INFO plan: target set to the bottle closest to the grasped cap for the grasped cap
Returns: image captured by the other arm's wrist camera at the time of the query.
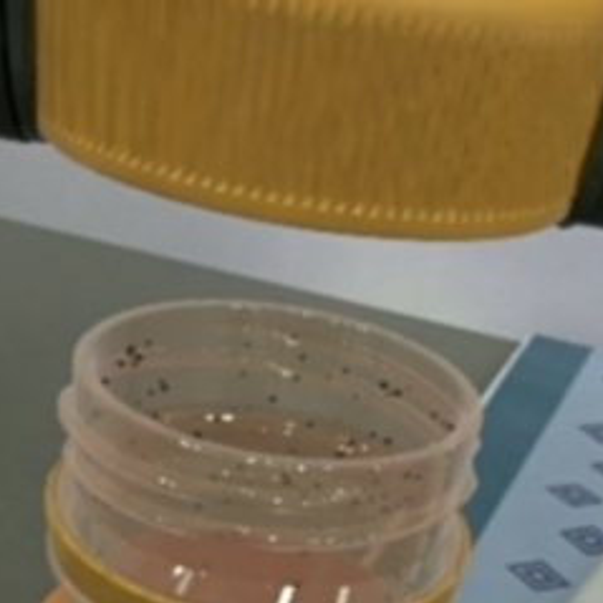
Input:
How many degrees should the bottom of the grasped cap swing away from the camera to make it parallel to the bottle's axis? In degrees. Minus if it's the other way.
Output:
-1

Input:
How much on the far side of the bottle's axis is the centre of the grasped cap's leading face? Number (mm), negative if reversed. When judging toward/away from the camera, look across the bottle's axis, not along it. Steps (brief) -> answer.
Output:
Bottom at (306, 155), bottle at (280, 371)
Gap along the axis ≈ 14.1 mm
Pushed straight on, it lands at (278, 348)
Its miss has a component of 22.3 px away from the camera
Scale that way ≈ 4.31 px/mm
Offset = 22.3 / 4.31 = 5.2 mm
Answer: 5.2

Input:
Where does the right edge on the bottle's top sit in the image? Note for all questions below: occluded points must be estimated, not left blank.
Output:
(484, 402)

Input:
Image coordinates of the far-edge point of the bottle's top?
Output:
(289, 304)

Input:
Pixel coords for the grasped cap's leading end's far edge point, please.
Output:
(314, 105)

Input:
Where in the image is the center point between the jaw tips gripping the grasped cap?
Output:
(314, 130)

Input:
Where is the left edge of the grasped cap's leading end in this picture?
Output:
(45, 112)

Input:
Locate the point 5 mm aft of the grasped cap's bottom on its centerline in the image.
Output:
(319, 72)

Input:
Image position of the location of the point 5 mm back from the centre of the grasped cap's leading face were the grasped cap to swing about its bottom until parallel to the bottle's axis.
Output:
(318, 72)
